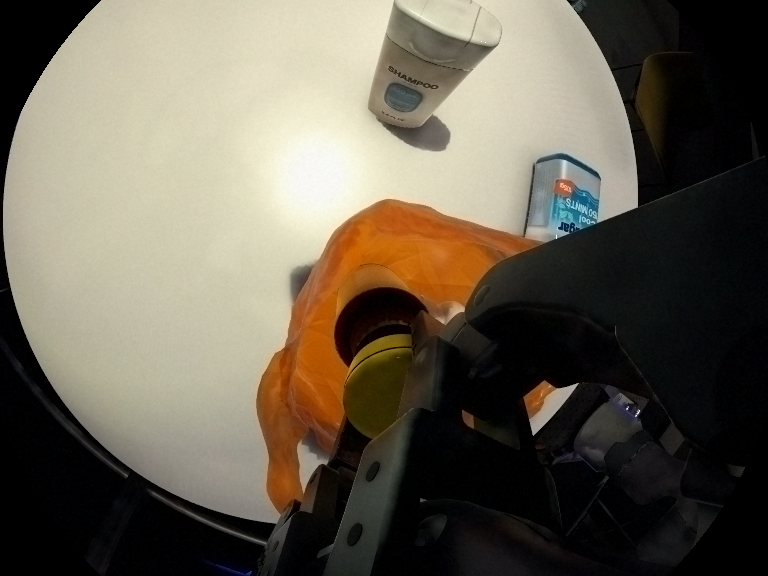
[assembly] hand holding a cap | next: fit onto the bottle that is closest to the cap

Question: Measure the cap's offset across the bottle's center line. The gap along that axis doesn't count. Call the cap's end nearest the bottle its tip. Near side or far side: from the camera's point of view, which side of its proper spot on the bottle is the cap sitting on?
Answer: Far side
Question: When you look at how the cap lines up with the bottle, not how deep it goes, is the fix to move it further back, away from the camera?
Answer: No
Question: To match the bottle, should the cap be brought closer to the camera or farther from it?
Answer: Closer
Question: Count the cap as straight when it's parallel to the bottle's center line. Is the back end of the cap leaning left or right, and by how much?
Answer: Left, 8°
